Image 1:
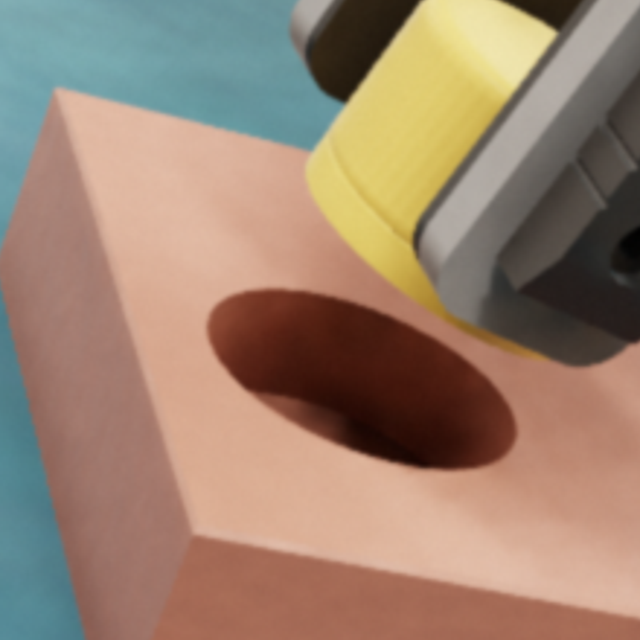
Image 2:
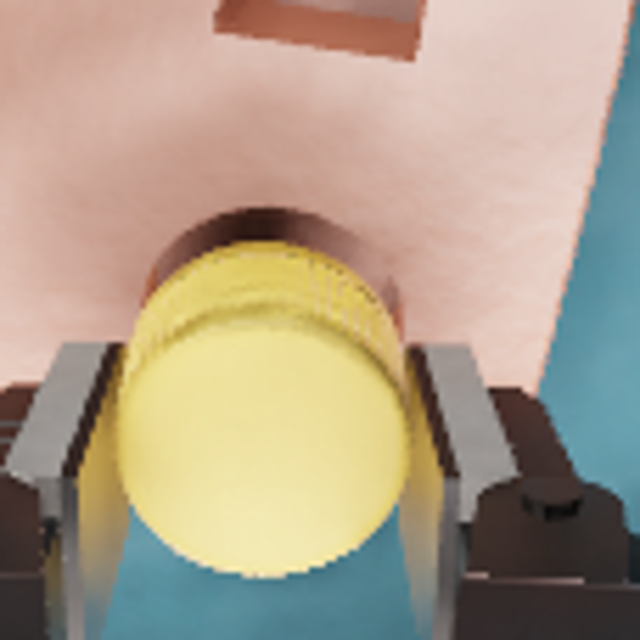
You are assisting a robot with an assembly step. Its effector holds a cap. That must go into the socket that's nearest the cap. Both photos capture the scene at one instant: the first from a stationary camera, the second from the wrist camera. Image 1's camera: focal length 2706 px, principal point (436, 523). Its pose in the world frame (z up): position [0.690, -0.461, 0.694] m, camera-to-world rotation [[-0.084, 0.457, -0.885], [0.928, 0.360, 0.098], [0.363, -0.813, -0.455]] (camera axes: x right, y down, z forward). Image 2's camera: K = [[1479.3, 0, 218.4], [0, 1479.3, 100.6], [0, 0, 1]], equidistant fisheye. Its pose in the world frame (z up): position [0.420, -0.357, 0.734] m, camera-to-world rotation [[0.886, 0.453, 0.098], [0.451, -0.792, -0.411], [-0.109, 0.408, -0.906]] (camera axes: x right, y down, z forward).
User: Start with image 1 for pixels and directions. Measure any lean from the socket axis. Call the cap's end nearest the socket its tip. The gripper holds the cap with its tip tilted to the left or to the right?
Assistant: The tip is tilted to the left.
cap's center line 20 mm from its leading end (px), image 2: (263, 451)
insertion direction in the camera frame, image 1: [-0.36, 0.81, 0.45]
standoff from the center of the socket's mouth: 14 mm
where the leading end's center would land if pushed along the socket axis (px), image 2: (274, 305)
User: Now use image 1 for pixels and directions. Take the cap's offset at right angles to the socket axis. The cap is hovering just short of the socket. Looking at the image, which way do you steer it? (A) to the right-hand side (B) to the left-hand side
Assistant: B
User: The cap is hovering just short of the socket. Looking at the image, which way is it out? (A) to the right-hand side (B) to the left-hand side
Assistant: A
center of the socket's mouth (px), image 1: (363, 376)
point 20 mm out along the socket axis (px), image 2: (257, 421)
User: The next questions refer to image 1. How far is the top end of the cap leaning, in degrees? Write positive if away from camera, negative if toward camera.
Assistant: +2.8°
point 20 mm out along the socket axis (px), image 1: (439, 195)
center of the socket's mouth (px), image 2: (271, 322)
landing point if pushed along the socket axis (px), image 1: (388, 381)
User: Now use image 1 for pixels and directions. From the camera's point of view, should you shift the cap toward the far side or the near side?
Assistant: The near side
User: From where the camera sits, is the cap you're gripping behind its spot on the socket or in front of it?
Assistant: Behind
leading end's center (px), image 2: (264, 373)
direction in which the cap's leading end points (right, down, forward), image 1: [-0.56, 0.73, 0.39]
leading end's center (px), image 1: (442, 253)
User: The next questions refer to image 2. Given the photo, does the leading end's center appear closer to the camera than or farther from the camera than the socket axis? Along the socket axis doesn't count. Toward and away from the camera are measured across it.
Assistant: closer
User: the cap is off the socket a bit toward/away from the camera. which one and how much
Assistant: toward, 3 mm
